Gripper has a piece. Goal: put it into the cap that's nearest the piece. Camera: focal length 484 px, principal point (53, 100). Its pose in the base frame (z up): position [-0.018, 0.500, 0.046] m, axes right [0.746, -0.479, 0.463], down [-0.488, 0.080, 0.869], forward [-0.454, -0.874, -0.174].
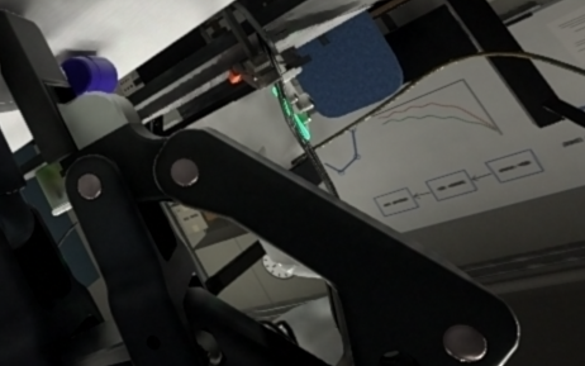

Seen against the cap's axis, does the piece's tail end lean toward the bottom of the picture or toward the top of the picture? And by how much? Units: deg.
Unclear from this view: somewhere between 25 deg up and 13 deg down. I'd look again from closer, or from another side.
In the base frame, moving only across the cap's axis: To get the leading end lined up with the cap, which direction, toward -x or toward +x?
-x
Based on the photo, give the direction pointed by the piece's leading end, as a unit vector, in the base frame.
[-0.13, -0.99, 0.01]
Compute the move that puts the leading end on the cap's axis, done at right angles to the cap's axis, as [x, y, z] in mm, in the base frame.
[-1.1, 0.1, -3.3]
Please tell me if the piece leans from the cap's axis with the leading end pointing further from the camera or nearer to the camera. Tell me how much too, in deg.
Can't tell exactly from this view: probably between 13 deg nearer and 25 deg further. A closer look or another angle would help.
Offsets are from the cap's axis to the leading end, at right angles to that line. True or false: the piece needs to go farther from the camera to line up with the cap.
True
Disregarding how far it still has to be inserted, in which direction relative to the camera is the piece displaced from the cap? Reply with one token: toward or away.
toward
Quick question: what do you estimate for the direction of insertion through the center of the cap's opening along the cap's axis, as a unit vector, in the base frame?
[-0.11, -0.99, 0.00]
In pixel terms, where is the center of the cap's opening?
(73, 76)
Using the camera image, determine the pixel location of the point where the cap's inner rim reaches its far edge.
(58, 76)
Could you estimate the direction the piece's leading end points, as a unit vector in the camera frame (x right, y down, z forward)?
[0.38, -0.01, 0.92]
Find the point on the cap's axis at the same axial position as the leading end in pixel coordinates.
(58, 76)
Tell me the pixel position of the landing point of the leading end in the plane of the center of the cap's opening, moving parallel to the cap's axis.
(80, 82)
